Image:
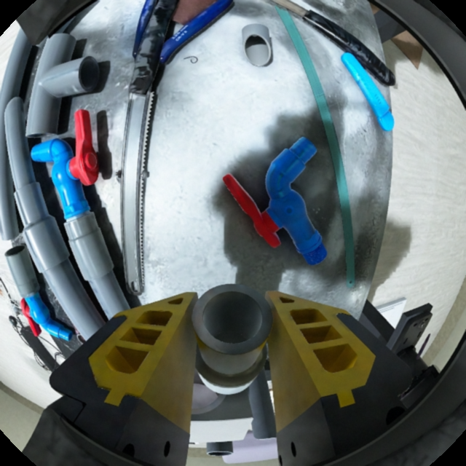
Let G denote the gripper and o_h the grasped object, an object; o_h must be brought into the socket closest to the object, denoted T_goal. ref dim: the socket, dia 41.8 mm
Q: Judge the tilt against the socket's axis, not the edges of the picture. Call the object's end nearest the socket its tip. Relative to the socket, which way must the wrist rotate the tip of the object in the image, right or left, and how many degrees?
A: Left, 3 degrees

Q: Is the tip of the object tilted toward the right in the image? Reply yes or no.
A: yes

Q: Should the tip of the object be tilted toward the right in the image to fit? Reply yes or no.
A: no

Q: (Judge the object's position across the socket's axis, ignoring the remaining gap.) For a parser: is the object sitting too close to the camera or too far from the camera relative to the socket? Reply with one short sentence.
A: It is too far from the camera.

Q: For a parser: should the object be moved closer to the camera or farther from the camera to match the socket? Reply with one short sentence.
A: It should be moved closer to the camera.

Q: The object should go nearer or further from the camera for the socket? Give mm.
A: Nearer, 9.3 mm.

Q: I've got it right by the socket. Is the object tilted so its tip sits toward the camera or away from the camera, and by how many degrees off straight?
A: Tip away from the camera, 22°

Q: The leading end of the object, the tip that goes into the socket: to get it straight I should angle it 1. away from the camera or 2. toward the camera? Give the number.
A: 2

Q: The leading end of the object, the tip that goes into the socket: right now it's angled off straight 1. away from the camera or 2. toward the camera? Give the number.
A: 1

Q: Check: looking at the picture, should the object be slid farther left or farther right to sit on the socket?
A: Farther left

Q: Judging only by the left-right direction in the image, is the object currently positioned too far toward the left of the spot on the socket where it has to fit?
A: No
